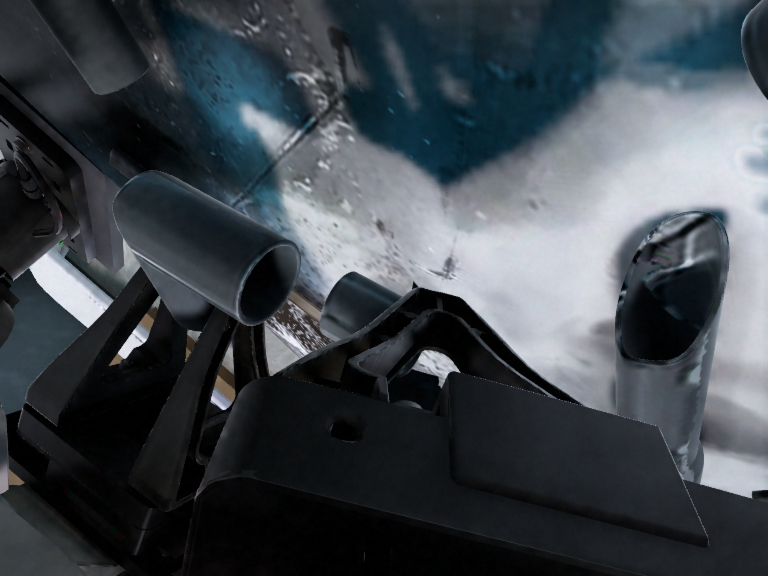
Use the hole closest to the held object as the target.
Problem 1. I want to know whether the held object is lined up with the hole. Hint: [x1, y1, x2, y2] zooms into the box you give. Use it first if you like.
[190, 200, 390, 400]
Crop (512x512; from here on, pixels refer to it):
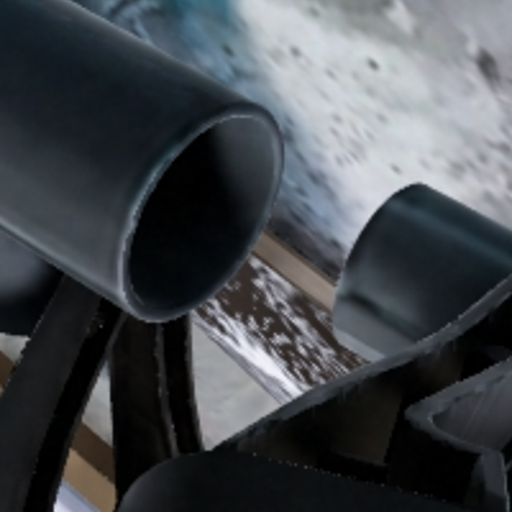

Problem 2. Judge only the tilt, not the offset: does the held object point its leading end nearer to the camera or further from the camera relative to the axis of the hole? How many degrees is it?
0°

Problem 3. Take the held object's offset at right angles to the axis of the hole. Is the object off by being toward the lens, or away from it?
Toward the lens, 4.9 mm.

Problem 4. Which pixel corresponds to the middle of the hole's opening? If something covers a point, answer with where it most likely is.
[206, 215]

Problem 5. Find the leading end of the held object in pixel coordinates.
[380, 262]

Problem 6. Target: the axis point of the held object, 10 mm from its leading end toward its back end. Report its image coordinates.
[458, 305]

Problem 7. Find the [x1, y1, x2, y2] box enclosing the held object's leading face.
[324, 181, 433, 342]

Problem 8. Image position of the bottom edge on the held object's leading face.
[335, 341]

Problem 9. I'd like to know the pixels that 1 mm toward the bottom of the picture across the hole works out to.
8.9

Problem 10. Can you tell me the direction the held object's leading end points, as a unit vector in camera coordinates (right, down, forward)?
[-0.83, -0.44, 0.35]

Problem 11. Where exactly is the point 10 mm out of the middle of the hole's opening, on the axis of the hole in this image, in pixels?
[274, 255]

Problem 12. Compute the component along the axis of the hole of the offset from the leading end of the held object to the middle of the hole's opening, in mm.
23.6

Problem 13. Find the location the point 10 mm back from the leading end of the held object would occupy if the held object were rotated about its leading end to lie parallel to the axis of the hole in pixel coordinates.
[457, 306]

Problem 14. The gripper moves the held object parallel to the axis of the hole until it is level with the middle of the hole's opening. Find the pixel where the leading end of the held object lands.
[210, 164]
